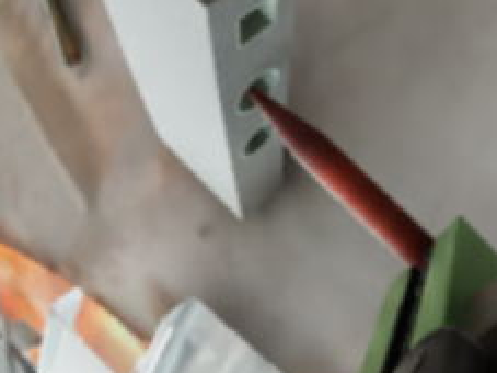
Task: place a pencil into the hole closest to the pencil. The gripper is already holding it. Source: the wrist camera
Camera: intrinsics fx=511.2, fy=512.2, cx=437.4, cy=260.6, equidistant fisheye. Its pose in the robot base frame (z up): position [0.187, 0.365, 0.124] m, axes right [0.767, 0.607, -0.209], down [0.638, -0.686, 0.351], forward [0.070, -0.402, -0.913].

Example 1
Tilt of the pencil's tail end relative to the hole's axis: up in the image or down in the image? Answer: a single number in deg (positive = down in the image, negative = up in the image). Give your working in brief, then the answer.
Leading end at [248, 87]
30 mm back along its center line: [356, 190]
If it were straight, that would be at [357, 188]
The difference has a component of 2.1 px down in the image
At about 5.36 px/mm, that's 2.1 / 5.36 = 0.4 mm
Its tail end leans asin(0.4 / 30) = 1° that way, so its leading end points up in the image
So: 1
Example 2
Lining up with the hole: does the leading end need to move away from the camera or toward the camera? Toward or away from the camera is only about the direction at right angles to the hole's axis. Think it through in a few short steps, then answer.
Leading end at [248, 87], hole at [257, 91]
Gap along the axis ≈ 0.1 mm
Pushed straight in, it lands at [248, 87]
Its miss has a component of 9.8 px toward the camera
Scale that way ≈ 1.87 px/mm
Offset = 9.8 / 1.87 = 5.2 mm
So: Away
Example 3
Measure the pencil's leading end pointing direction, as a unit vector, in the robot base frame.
[-1.00, 0.08, 0.00]
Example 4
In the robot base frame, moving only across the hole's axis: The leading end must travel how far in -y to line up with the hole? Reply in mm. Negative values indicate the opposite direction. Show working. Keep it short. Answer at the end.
Move down in the image ≈ -0.6 mm, along [-0.05, -0.92, 0.40]
Move away from the camera ≈ 5.2 mm, along [-0.02, -0.40, -0.92]
y: -0.6 × -0.92 + 5.2 × -0.4 = -1.5 mm
So: 1.5
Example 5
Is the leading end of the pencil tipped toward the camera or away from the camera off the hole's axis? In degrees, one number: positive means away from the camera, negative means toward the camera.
-1
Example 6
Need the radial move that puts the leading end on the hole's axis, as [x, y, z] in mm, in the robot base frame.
[-0.1, -1.5, -5.0]
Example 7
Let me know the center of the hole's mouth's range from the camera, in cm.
10.9 cm
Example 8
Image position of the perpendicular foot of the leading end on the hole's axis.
[258, 91]
